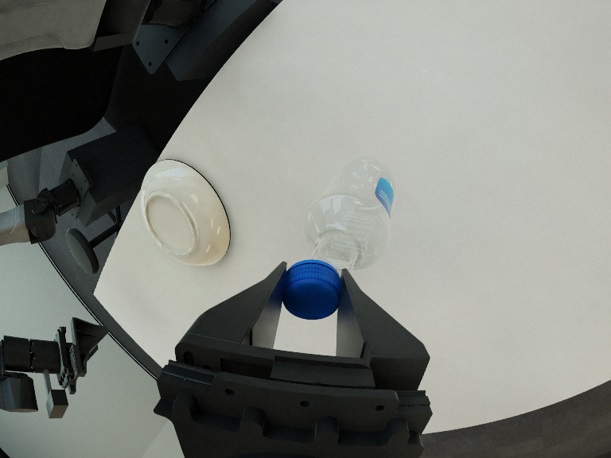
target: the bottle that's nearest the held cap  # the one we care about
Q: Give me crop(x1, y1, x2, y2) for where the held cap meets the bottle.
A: crop(260, 210, 360, 310)
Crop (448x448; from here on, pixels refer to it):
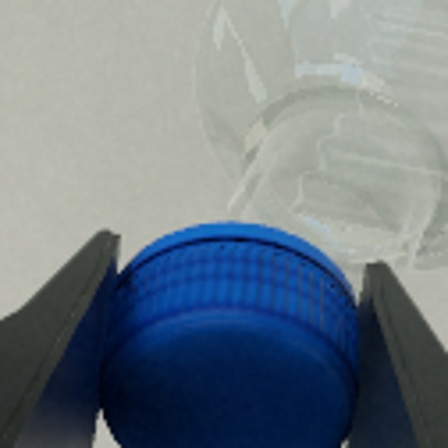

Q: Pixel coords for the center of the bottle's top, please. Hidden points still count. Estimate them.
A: (314, 248)

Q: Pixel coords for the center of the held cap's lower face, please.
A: (233, 320)

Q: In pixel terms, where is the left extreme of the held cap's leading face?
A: (112, 284)

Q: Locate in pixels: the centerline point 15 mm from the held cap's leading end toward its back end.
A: (228, 404)

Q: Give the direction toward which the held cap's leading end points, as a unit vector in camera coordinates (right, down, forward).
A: [0.06, -0.52, 0.85]

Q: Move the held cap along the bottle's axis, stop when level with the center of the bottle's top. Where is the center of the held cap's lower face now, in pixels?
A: (275, 238)
